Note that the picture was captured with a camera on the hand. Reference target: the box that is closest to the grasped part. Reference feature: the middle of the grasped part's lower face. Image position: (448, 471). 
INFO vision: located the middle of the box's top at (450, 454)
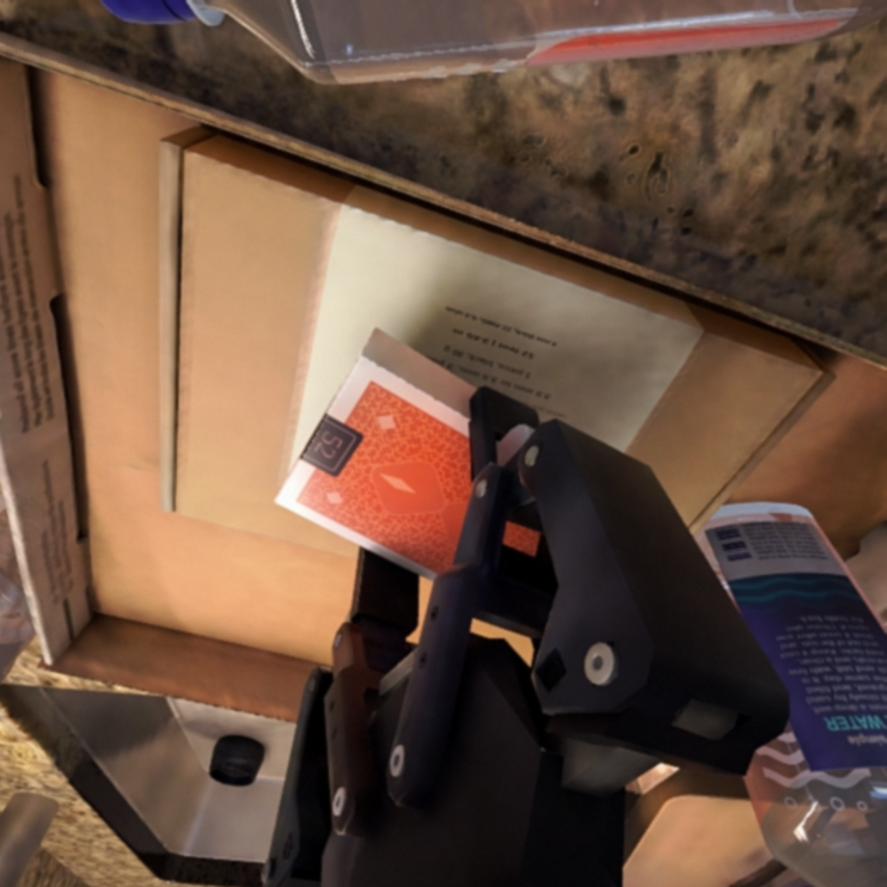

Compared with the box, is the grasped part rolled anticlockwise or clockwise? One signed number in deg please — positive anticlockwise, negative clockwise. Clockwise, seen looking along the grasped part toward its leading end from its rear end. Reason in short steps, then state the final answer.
Across its leading end, its midline runs from (329, 403) to (555, 531)
Matched to the box, that would run from (319, 427) to (572, 512)
So it's rolled about 14° clockwise
Answer: -14

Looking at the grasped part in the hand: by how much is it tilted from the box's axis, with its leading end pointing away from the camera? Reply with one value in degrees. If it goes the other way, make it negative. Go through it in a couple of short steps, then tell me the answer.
If it were straight, the grasped part would be seen about 40° from end-on
It's seen about 39° from end-on
Its rear end leans 40 - 39 = 1° nearer to the camera, so its leading end points further from the camera
Answer: +1

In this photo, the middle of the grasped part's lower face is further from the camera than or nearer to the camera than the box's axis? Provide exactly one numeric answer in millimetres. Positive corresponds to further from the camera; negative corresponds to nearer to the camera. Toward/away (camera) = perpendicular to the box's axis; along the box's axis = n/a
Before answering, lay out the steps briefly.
Leading end at (448, 471), box at (450, 454)
Gap along the axis ≈ 31.2 mm
Pushed straight on, it lands at (452, 419)
Its miss has a component of 34.6 px nearer to the camera
Scale that way ≈ 2.02 px/mm
Offset = 34.6 / 2.02 = 17.1 mm
Answer: -17.1

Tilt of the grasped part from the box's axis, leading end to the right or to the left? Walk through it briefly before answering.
Leading end at (448, 471)
10 mm back along its center line: (445, 490)
If it were straight, that would be at (447, 490)
The difference has a component of 1.9 px to the left
At about 3.04 px/mm, that's 1.9 / 3.04 = 0.6 mm
Its rear end leans asin(0.6 / 10) = 3° that way, so its leading end points to the right
Answer: right
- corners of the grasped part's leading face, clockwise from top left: (375, 325), (619, 475), (502, 578), (291, 467)
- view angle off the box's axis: 38°
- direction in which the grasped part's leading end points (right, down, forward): [0.12, -0.59, 0.80]
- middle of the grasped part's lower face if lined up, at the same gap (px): (447, 507)
